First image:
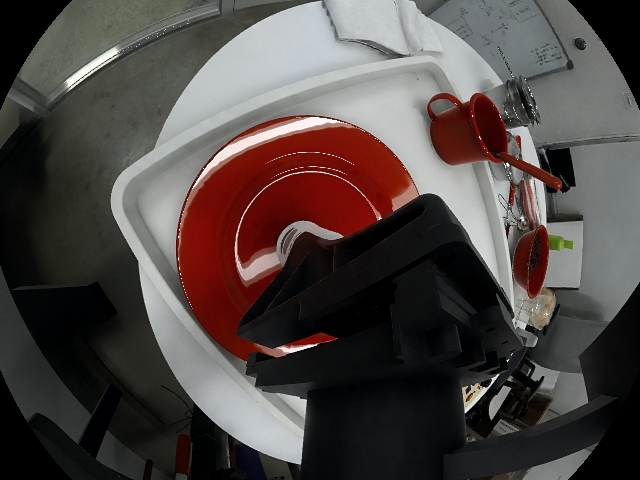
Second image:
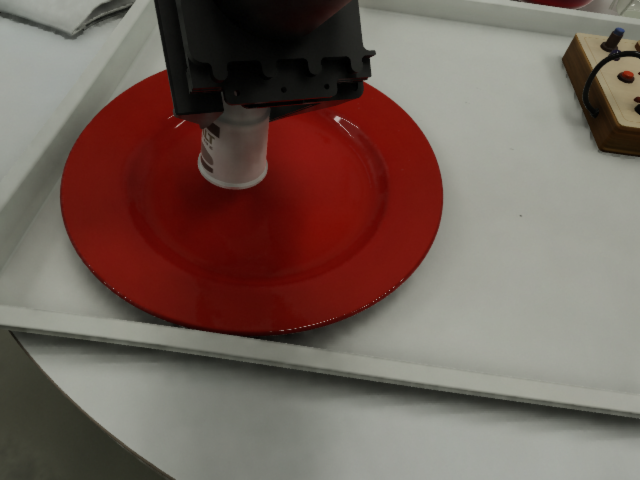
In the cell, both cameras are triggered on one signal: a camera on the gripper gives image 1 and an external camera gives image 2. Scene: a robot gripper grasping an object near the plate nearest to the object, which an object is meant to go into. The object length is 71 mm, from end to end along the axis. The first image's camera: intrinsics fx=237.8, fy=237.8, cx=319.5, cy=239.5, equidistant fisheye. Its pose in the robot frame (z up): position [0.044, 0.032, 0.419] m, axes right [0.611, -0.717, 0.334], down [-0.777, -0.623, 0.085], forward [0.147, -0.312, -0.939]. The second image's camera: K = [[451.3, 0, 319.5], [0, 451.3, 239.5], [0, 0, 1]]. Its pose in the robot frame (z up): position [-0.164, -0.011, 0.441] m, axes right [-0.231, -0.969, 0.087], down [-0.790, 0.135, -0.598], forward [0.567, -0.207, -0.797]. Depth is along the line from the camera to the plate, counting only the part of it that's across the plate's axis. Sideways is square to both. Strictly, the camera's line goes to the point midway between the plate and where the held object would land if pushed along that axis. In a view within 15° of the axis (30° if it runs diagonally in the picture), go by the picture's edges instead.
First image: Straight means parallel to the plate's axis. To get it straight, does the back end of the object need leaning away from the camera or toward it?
Toward the camera
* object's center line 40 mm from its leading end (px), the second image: [236, 115]
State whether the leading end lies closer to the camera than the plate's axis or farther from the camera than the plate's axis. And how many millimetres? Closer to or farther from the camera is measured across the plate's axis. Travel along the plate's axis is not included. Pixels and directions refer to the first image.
closer, 21.1 mm
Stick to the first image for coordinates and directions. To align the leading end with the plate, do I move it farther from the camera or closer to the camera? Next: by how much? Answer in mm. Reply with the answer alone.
farther, 21.1 mm
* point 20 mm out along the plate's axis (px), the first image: [326, 262]
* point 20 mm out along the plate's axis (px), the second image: [264, 147]
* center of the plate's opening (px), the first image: [318, 258]
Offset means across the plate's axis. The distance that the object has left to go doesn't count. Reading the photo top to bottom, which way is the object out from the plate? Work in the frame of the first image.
Toward the top
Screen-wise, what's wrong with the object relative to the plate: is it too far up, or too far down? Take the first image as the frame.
It's too far up on the screen.
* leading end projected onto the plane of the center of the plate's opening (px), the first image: [299, 246]
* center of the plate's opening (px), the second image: [264, 169]
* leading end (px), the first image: [302, 247]
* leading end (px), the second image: [233, 165]
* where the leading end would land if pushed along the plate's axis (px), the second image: [234, 174]
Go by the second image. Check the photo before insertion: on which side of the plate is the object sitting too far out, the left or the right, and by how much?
The left, 20.8 mm
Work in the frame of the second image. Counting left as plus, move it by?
-20.8 mm
